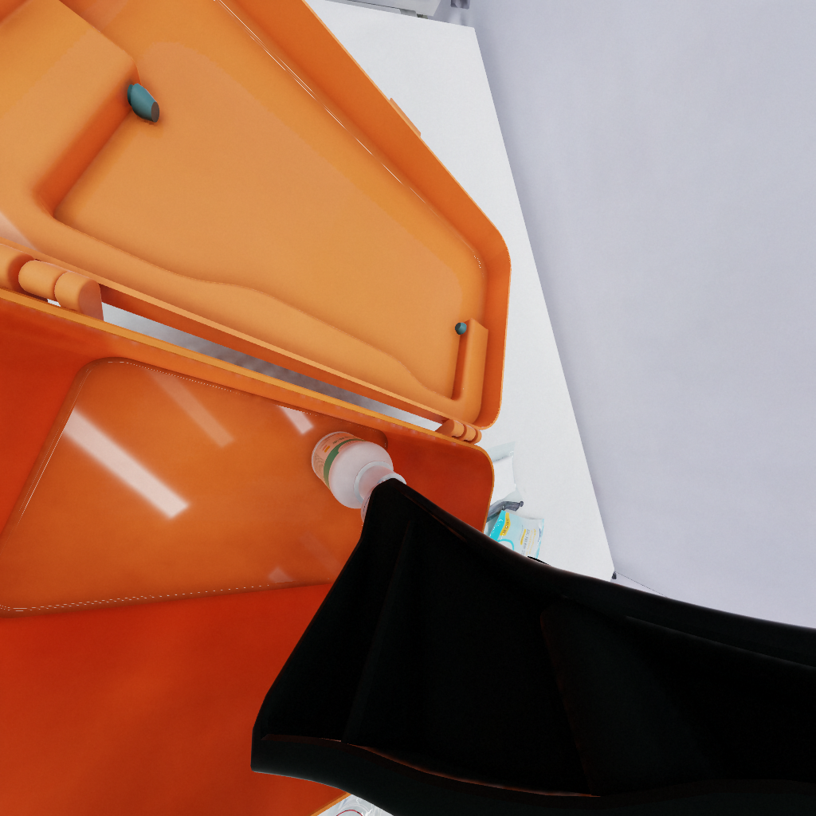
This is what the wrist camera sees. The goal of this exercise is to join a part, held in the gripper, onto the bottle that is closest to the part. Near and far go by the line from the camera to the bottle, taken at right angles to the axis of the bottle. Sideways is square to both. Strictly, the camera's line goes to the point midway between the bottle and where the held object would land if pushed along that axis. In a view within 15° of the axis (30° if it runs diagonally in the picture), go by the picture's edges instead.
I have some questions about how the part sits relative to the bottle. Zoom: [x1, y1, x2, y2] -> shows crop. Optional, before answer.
[320, 460, 430, 570]
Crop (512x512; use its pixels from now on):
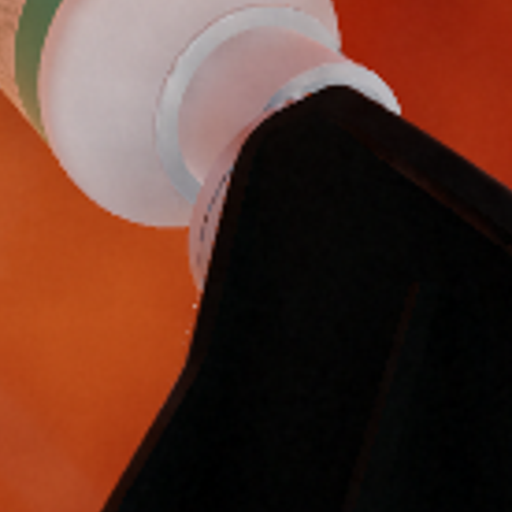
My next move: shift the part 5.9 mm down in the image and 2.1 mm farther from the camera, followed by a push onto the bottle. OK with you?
Not yet. That move goes the wrong way. Swing the part's back end 5° up in the image, pivoting on its leading end. Shift the part 5.9 mm up in the image and 2.1 mm farther from the camera. Then push it straight on.
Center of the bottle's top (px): (325, 158)
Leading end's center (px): (306, 210)
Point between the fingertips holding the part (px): (473, 180)
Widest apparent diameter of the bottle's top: 202 px
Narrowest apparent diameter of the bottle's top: 153 px
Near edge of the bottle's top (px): (261, 108)
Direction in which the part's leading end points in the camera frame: [-0.51, -0.12, 0.85]
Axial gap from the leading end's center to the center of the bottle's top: 5.3 mm
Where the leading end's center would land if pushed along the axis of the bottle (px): (284, 193)
